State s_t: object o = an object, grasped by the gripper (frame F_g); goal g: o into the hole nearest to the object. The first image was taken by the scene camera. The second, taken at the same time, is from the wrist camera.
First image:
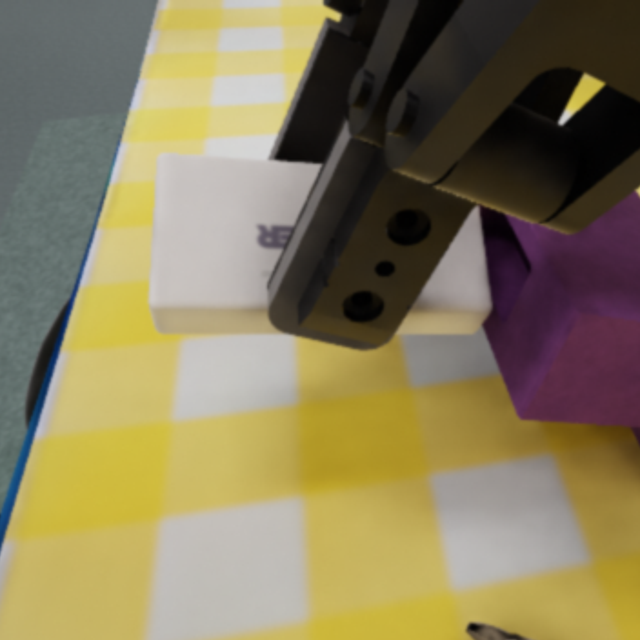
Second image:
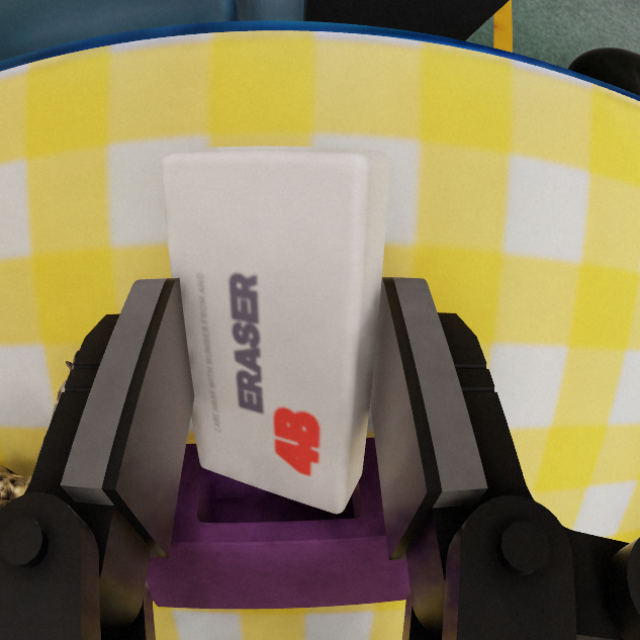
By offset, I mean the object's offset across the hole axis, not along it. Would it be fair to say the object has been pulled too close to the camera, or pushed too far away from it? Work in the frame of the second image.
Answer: pushed

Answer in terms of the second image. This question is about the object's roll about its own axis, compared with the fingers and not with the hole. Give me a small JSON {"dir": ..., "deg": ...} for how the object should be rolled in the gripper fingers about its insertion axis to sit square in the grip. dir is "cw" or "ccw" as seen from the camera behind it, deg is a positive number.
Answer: {"dir": "ccw", "deg": 25}

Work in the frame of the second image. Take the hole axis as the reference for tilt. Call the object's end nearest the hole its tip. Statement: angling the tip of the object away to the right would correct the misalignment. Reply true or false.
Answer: true

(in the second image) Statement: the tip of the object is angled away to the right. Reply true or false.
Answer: false

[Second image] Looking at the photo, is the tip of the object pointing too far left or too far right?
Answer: It's pointing too far left.

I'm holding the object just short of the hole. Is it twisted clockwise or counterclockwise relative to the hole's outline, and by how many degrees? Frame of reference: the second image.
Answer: Clockwise, 27 degrees.

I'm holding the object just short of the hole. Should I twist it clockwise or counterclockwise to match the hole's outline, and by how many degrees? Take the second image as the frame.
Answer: Counterclockwise, 27 degrees.

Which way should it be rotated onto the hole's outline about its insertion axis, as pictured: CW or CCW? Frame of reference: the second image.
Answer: CCW

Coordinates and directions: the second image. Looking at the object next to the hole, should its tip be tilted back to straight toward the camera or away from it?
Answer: Its tip should be tilted back away from the camera.

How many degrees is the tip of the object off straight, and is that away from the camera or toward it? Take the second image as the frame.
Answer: 9°, toward the camera
